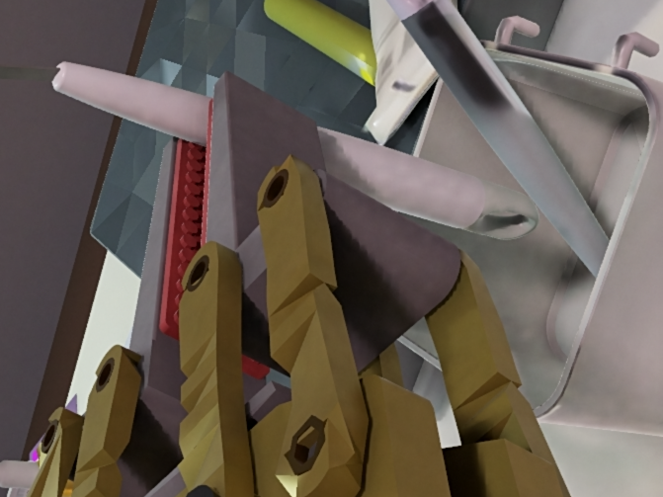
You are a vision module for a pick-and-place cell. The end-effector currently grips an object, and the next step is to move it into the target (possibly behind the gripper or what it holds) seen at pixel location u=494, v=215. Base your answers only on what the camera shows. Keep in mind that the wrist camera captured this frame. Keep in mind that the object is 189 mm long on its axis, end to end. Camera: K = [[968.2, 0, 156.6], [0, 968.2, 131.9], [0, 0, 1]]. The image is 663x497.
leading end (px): (530, 222)
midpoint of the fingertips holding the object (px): (238, 145)
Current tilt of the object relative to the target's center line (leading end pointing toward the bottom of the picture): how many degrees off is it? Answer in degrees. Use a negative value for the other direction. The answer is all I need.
3
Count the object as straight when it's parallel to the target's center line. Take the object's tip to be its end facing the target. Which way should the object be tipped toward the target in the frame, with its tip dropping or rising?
rising
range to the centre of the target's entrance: 28.0 cm
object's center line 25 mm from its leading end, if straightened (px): (460, 205)
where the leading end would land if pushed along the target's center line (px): (531, 222)
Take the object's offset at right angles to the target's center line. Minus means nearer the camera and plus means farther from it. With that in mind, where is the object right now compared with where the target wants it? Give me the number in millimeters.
-12.7 mm
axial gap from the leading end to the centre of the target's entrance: 0.1 mm
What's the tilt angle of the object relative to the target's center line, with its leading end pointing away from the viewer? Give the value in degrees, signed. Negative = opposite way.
1
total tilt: 3 degrees
